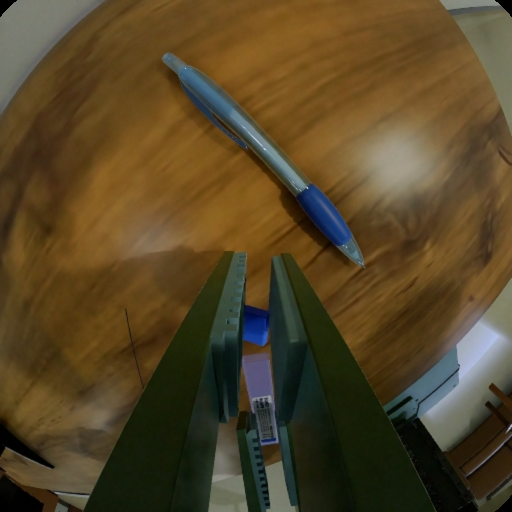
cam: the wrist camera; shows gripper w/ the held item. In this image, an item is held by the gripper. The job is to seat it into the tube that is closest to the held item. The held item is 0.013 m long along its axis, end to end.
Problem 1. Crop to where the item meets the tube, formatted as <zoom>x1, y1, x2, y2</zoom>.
<zoom>200, 290, 300, 390</zoom>
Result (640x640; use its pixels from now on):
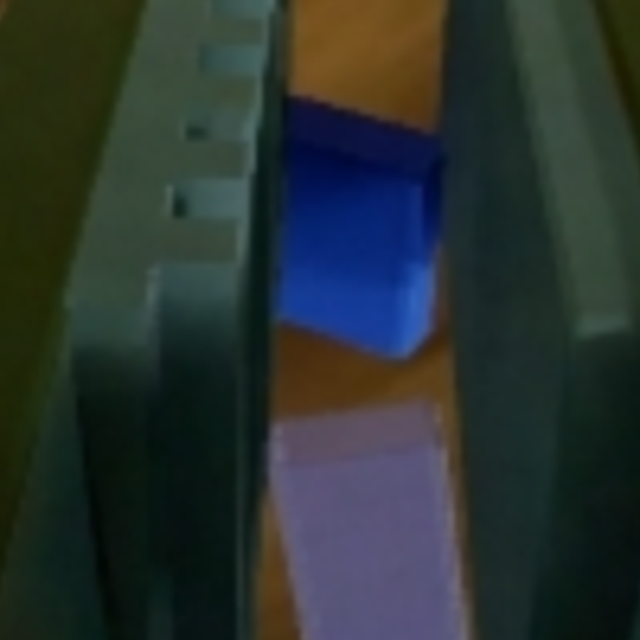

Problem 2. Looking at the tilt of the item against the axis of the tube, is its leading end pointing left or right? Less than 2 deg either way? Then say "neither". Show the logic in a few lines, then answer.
Leading end at (345, 323)
10 mm back along its center line: (351, 175)
If it were straight, that would be at (324, 178)
The difference has a component of 27.4 px right
At about 18.73 px/mm, that's 27.4 / 18.73 = 1.5 mm
Its back end leans asin(1.5 / 10) = 9° that way, so its leading end points left
Answer: left

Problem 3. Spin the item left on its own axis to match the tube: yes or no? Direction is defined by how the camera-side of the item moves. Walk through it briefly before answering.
Across its leading end, its midline runs from (274, 298) to (419, 348)
Matched to the tube, that would run from (263, 324) to (427, 320)
So it's rolled about 33° left
Answer: no

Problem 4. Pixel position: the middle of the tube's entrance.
(353, 434)

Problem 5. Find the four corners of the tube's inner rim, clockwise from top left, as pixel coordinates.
(272, 424), (428, 402), (436, 442), (276, 465)

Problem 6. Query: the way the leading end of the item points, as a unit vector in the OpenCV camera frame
[-0.03, 0.95, 0.30]

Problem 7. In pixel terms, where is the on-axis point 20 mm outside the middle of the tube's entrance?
(310, 158)

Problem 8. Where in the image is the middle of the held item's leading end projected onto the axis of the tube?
(335, 323)

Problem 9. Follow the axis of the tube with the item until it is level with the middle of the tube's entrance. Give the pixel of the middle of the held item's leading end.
(362, 433)
